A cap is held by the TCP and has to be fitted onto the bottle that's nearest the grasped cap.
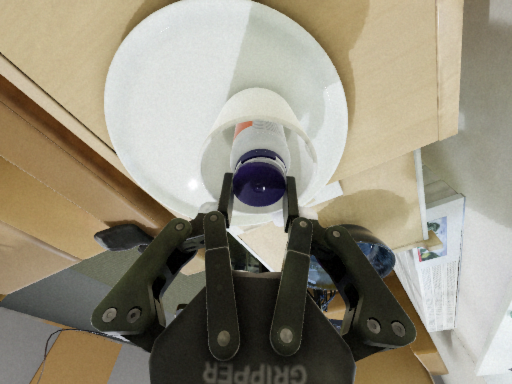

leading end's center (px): [258, 183]
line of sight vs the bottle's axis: 38°
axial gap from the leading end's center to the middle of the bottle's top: 2.3 mm
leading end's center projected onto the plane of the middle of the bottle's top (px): [258, 181]
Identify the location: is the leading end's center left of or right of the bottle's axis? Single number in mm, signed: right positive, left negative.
-1.7
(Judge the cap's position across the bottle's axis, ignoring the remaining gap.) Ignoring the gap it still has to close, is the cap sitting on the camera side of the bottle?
No
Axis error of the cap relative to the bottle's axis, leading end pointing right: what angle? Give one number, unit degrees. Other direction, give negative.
2
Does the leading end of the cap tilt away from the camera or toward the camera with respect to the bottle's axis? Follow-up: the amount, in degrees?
1° away
